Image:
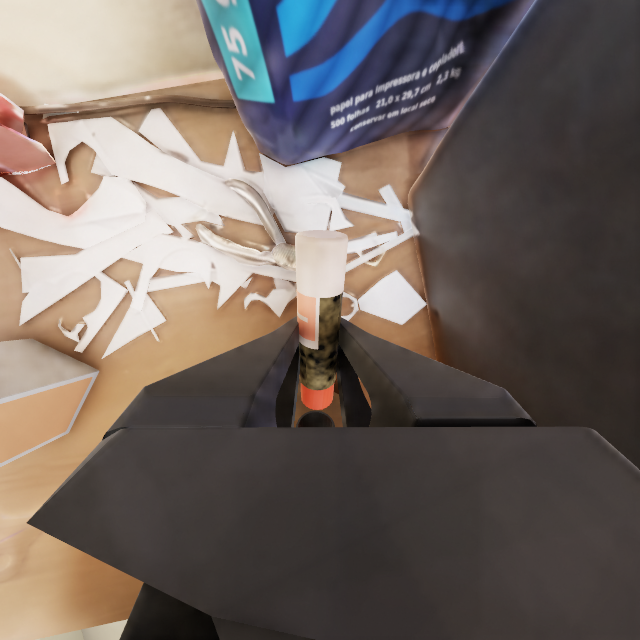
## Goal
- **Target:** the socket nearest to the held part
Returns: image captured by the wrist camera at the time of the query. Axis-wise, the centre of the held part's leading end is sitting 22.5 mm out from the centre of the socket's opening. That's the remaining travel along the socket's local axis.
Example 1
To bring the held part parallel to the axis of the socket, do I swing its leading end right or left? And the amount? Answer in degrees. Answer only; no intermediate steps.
0°
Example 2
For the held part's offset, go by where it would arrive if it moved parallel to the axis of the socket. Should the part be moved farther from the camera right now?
No
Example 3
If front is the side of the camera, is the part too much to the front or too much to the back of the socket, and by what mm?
Too much to the back, 2.3 mm.
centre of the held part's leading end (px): (317, 397)
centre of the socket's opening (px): (315, 427)
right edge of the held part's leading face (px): (332, 397)
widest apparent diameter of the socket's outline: 36 px
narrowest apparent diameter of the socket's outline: 33 px
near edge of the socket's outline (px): (315, 445)
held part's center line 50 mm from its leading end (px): (319, 314)
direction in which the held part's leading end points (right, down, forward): [-0.03, 0.86, 0.51]
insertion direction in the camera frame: [-0.03, 0.86, 0.51]
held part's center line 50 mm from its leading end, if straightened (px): (319, 315)
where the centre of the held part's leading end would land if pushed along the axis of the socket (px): (316, 423)
